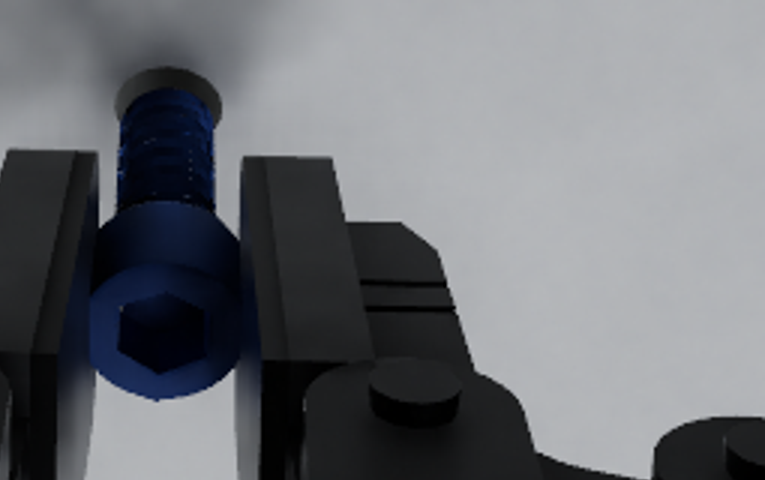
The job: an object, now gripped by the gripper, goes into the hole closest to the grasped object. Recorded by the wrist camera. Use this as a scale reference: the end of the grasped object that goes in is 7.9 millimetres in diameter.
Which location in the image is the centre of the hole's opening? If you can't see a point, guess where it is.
[168, 108]

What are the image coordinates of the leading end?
[167, 124]

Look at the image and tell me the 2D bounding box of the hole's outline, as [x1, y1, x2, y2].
[115, 68, 220, 147]

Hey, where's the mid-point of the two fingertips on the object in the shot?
[164, 314]

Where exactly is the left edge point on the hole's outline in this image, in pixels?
[115, 105]

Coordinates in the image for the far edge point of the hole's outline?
[166, 147]

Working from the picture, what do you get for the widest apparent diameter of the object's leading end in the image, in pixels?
95

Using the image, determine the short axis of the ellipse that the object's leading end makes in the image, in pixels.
80

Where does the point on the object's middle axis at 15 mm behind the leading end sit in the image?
[165, 228]

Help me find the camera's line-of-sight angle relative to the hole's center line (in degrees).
42.8

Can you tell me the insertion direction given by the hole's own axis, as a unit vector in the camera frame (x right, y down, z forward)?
[0.04, -0.56, 0.83]

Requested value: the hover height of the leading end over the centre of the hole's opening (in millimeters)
1.9

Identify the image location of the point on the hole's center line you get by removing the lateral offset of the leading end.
[167, 124]

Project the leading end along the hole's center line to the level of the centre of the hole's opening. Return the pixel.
[167, 109]

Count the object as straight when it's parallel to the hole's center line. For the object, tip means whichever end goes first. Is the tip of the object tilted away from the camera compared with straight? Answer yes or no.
yes

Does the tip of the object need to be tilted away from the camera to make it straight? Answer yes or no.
no

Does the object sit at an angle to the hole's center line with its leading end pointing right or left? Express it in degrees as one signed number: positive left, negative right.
+1.1
